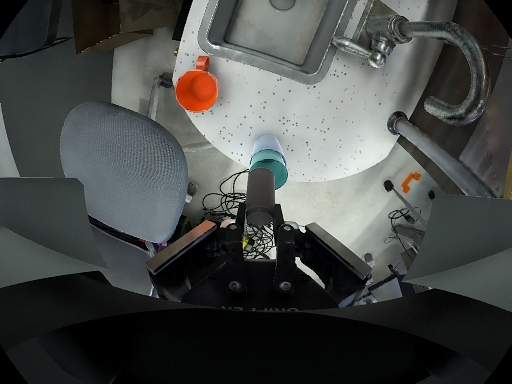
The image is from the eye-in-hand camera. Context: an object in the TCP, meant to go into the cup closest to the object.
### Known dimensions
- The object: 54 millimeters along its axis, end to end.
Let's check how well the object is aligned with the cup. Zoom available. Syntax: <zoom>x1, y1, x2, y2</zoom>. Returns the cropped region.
<zoom>200, 100, 330, 230</zoom>
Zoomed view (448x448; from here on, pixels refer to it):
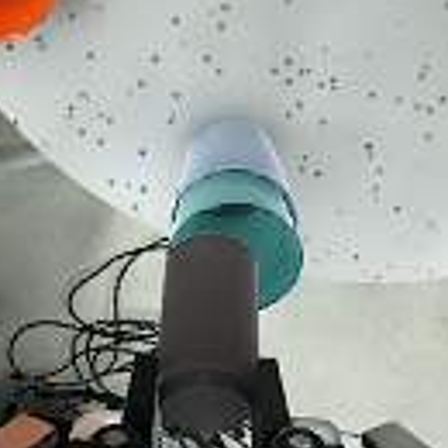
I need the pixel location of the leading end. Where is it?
(211, 258)
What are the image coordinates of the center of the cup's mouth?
(234, 261)
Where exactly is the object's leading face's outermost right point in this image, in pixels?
(253, 258)
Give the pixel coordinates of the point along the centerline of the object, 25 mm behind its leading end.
(209, 323)
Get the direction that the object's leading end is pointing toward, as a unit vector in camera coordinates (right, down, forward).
[0.05, -0.78, 0.63]
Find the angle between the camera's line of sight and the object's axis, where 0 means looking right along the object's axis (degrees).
46°
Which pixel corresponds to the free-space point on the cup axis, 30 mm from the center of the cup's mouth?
(237, 314)
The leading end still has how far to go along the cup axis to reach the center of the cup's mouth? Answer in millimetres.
27.1 mm
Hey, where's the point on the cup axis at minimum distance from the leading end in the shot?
(237, 308)
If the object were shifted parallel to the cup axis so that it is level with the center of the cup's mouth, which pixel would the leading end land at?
(211, 214)
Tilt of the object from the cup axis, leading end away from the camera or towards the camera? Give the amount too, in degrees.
towards, 13°
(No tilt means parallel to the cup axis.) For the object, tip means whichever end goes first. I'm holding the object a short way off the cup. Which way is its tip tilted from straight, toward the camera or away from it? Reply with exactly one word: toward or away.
toward
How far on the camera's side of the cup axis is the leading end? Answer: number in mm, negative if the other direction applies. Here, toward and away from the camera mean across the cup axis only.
19.6
